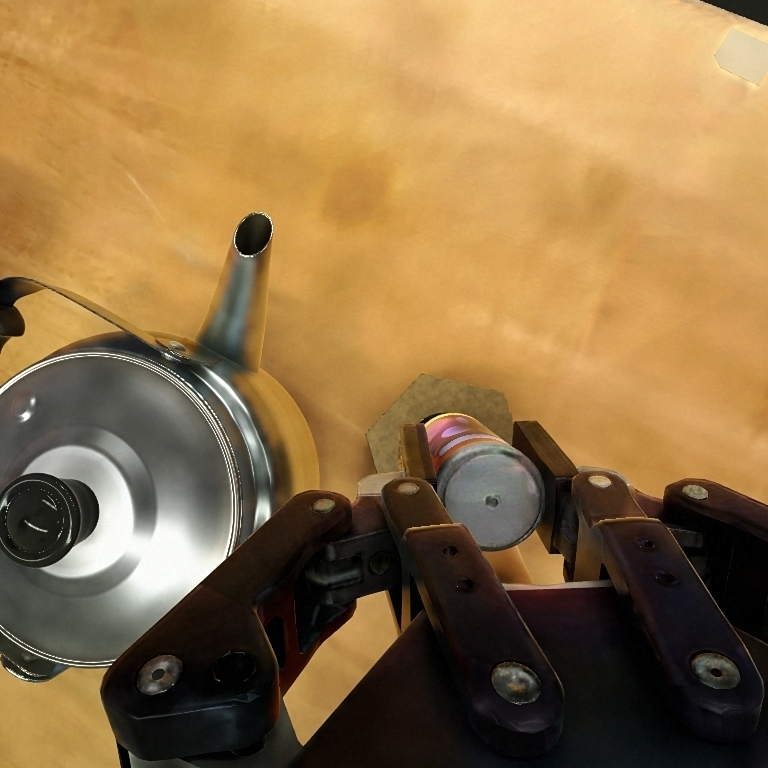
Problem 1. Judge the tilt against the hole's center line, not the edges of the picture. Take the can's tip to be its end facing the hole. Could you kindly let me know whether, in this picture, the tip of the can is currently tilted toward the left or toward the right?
The tip is tilted toward the left.
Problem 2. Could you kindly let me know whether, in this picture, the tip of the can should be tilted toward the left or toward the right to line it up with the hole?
The tip should be tilted toward the right.
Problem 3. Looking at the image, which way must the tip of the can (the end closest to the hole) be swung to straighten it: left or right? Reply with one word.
right
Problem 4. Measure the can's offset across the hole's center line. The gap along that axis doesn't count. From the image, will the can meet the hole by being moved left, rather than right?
Yes
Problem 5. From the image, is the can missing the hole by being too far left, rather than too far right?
No
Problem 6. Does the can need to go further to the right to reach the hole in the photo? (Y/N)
N
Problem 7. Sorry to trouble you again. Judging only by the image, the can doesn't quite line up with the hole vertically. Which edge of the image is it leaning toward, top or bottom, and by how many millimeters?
Top, 1.6 mm
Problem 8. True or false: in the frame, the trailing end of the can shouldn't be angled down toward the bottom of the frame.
True
